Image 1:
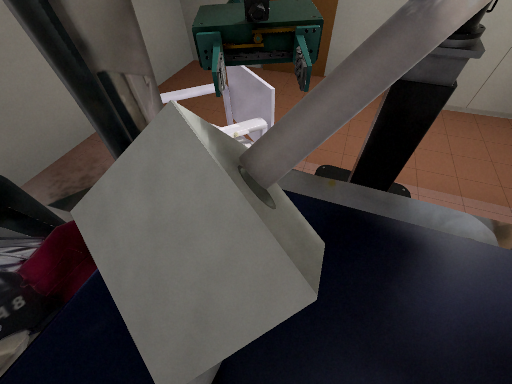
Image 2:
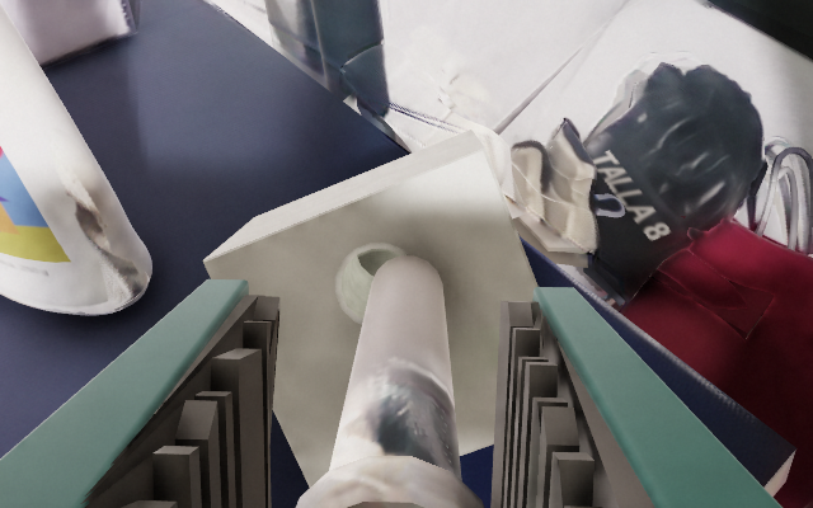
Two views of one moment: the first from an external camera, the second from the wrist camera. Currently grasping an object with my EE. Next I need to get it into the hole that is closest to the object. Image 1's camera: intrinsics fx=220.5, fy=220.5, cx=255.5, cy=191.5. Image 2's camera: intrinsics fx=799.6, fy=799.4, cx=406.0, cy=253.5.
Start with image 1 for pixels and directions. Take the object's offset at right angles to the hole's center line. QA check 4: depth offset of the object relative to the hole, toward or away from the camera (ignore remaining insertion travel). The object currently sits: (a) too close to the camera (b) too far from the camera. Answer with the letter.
b
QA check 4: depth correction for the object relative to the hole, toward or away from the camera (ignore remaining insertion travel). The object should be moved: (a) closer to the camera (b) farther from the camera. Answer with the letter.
a
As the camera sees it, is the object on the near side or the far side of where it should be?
the far side
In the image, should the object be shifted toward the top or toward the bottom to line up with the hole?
Toward the bottom
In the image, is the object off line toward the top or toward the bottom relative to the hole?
Toward the top
